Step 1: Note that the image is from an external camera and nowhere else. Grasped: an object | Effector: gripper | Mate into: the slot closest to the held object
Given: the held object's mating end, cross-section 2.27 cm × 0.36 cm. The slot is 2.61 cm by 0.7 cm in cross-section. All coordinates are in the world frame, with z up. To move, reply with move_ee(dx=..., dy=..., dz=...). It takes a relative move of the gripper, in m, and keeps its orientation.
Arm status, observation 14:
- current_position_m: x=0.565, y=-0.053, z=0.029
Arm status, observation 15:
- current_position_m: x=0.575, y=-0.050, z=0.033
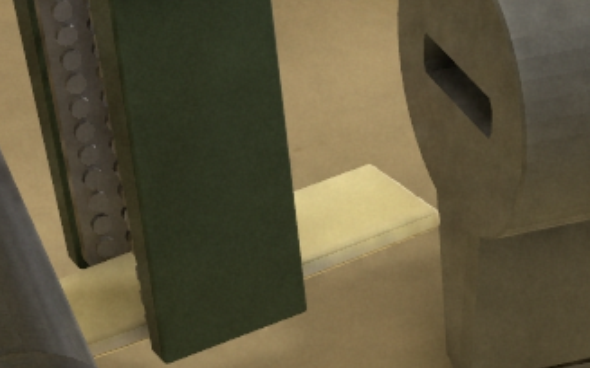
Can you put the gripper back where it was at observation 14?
move_ee(dx=-0.010, dy=-0.003, dz=-0.004)
